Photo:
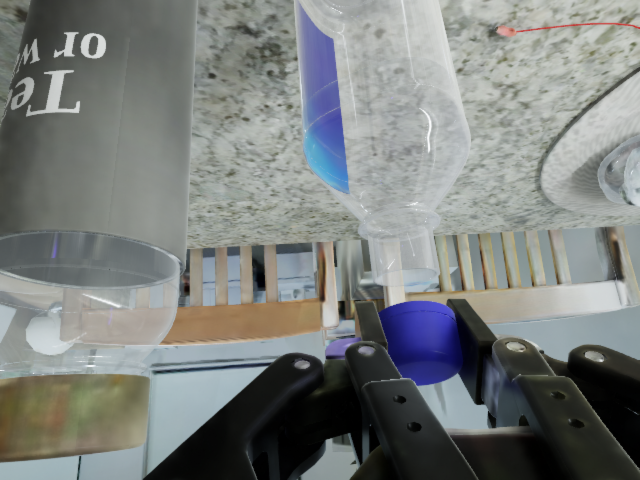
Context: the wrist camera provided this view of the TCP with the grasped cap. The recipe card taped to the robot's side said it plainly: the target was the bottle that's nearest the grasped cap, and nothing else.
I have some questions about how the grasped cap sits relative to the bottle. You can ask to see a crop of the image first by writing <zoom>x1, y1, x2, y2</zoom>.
<zoom>310, 220, 490, 400</zoom>
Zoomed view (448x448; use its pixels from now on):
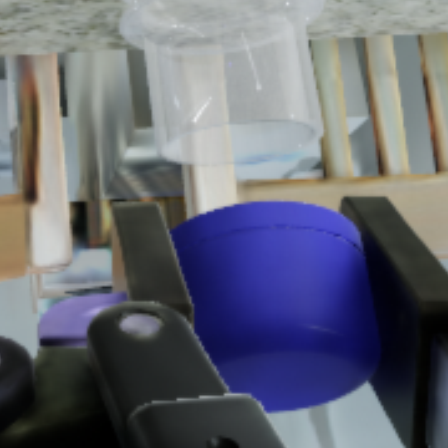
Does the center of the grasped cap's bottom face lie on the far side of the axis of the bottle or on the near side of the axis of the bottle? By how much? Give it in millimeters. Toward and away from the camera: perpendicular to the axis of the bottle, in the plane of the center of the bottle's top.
0 mm
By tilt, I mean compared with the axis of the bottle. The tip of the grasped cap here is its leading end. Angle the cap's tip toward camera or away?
toward
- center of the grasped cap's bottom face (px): (255, 250)
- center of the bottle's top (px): (239, 143)
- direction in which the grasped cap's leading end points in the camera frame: [-0.01, -0.79, 0.62]
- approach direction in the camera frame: [-0.07, -0.93, 0.36]
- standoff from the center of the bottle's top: 16 mm
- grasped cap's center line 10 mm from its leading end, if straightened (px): (266, 320)
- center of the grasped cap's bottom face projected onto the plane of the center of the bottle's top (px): (239, 143)
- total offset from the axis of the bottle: 0 mm
